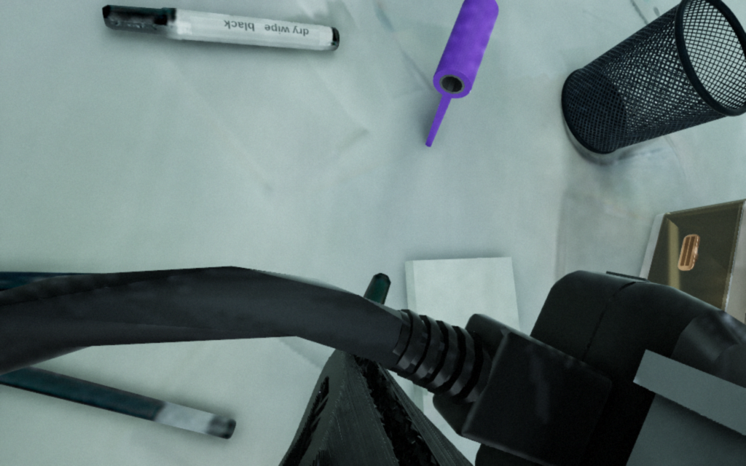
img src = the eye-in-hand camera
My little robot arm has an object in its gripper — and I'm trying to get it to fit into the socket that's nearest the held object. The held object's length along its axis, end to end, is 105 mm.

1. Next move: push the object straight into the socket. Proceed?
Not yet. Move the object 2 mm left and 6 mm away from the camera. Then slide it straight in.
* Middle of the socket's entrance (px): (451, 84)
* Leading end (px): (383, 274)
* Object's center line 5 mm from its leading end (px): (379, 285)
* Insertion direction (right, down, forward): [0.35, -0.89, 0.29]
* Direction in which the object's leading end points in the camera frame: [0.36, -0.88, 0.30]
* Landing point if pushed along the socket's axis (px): (457, 77)
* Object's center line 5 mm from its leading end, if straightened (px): (379, 285)
